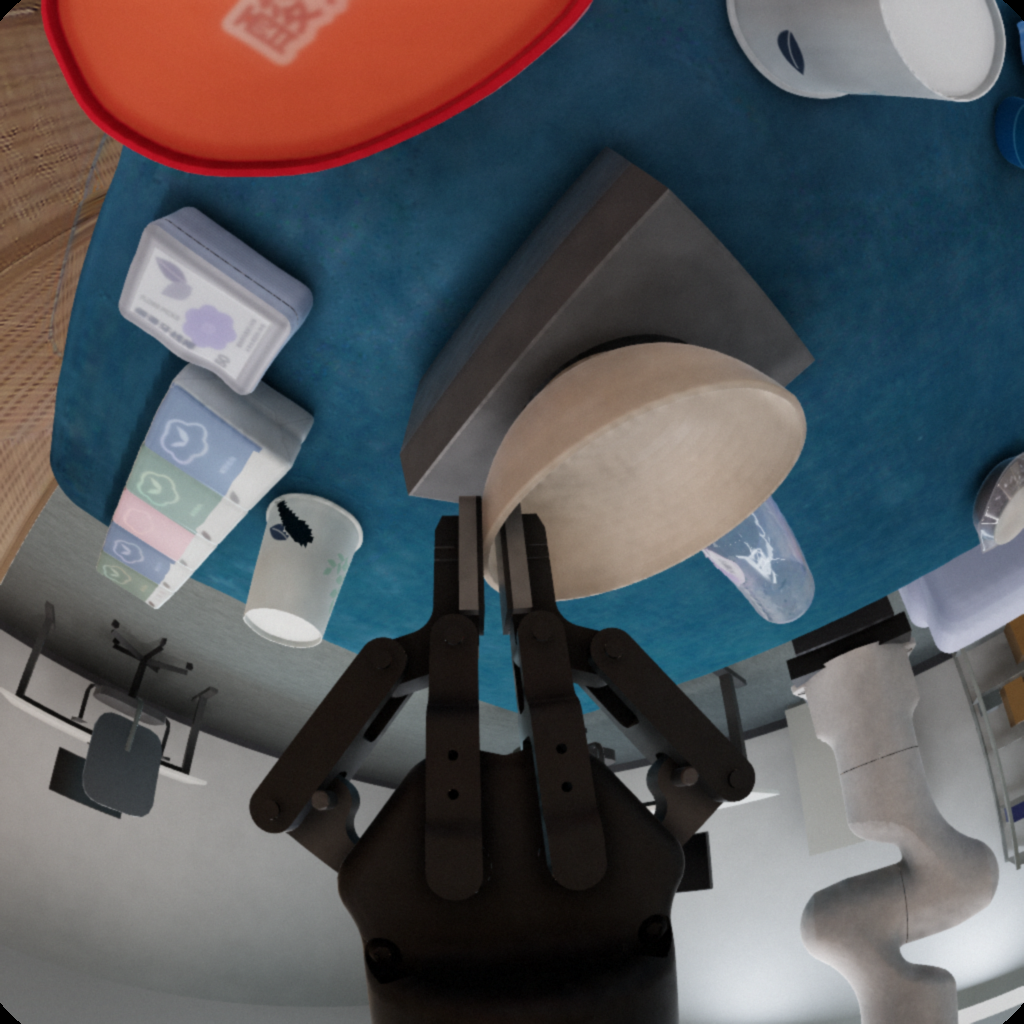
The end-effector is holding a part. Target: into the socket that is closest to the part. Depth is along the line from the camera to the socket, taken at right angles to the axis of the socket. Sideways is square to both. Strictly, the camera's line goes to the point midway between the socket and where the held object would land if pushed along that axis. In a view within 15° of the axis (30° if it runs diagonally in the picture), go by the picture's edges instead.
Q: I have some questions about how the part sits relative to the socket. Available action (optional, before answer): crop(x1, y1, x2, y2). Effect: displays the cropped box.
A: crop(360, 240, 760, 640)
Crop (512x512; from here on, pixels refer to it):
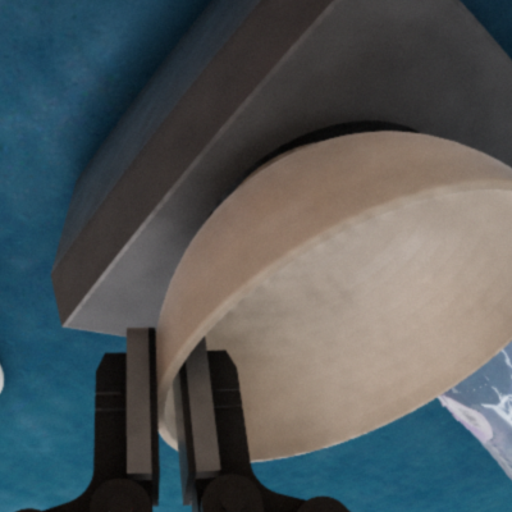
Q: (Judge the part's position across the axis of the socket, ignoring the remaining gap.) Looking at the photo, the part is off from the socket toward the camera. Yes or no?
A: Yes
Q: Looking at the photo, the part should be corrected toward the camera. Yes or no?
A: No
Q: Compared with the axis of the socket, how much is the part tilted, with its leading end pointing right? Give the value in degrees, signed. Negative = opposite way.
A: -1
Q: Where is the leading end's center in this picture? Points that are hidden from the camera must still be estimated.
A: (305, 210)
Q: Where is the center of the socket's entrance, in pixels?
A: (329, 224)
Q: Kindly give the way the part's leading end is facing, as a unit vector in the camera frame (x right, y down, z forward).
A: [-0.30, -0.81, 0.50]
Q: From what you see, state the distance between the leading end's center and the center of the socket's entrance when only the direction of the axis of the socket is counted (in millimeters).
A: 1.0 mm
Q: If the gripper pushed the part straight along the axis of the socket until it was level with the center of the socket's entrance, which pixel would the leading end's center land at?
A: (304, 208)
